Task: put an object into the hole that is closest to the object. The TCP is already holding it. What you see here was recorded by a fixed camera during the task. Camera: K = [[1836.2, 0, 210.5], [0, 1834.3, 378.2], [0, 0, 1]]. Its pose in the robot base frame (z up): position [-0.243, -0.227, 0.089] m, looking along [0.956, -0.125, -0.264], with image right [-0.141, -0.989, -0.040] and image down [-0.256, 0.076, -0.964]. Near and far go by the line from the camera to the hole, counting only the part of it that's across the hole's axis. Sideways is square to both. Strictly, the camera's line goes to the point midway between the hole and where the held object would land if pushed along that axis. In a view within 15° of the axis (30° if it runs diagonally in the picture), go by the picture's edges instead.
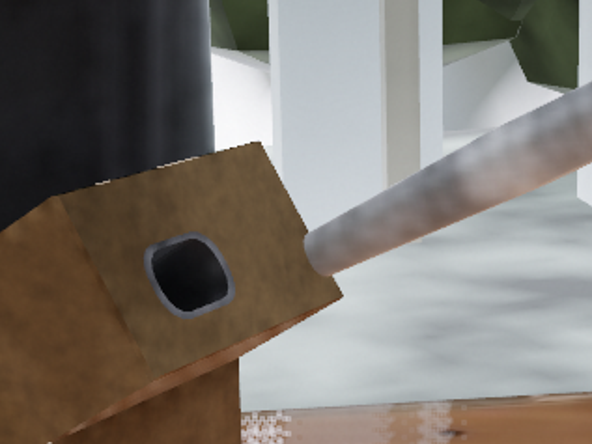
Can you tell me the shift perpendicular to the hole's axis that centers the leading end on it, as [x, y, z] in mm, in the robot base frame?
[-2.4, 6.0, 5.0]
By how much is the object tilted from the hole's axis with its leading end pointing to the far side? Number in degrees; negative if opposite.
5
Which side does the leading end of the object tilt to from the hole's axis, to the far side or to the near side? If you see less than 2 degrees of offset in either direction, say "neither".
Far side
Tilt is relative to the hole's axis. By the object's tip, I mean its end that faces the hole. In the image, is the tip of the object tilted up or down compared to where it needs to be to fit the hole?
up
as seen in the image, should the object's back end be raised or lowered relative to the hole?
it should be raised.
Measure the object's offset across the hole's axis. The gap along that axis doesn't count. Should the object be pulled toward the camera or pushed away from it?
pulled
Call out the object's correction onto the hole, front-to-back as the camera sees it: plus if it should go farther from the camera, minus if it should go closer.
-5 mm
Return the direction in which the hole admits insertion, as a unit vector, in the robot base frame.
[0.55, 0.66, -0.52]
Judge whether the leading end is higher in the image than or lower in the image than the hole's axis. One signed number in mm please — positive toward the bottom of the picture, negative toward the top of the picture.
6
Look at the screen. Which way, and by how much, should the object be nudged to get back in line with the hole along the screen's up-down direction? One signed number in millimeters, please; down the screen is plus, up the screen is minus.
-6 mm
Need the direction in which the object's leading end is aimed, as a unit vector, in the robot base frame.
[0.64, 0.63, -0.44]
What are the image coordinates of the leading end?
[327, 250]
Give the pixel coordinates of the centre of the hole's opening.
[190, 274]
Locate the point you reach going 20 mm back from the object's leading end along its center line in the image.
[453, 189]
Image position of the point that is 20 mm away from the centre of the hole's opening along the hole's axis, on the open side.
[306, 201]
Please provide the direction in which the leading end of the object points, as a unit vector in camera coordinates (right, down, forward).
[-0.69, 0.31, 0.65]
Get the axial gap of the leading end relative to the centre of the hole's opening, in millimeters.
16 mm
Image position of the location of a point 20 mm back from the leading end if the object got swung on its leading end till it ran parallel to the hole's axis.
[453, 175]
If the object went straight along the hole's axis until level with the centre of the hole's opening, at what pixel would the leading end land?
[235, 305]
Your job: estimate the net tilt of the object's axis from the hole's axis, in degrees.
7 degrees
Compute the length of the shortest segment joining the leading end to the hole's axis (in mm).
8 mm
